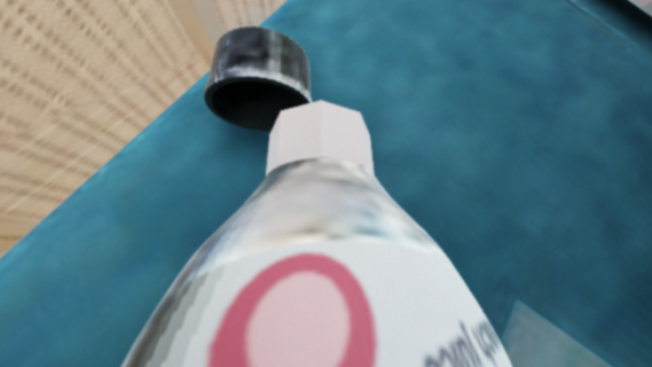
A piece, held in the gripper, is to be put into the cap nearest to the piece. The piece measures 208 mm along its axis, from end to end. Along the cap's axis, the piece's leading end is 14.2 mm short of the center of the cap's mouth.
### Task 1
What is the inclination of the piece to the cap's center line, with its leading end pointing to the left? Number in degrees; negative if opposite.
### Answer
-1

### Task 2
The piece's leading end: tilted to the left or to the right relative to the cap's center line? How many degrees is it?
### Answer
Right, 1°

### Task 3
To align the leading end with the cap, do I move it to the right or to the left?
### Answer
Left

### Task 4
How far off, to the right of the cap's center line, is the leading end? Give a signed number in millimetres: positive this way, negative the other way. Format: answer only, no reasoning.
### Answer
18

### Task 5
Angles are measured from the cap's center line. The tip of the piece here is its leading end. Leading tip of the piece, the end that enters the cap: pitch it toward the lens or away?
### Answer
Toward the lens

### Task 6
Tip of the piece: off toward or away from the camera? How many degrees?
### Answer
Away, 9°

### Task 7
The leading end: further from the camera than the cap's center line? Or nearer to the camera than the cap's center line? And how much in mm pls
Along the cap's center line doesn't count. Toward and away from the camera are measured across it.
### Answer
Nearer, 12 mm

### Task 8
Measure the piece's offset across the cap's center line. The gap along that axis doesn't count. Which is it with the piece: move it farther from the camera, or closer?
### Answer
Move it farther from the camera, 12 mm.
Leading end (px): [320, 134]
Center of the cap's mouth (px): [260, 108]
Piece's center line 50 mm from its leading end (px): [322, 341]
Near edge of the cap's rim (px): [256, 80]
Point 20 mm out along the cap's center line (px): [257, 166]
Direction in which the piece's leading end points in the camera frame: [-0.05, -0.89, 0.46]
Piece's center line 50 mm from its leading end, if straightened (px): [322, 335]
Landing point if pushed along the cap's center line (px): [320, 91]
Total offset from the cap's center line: 22 mm
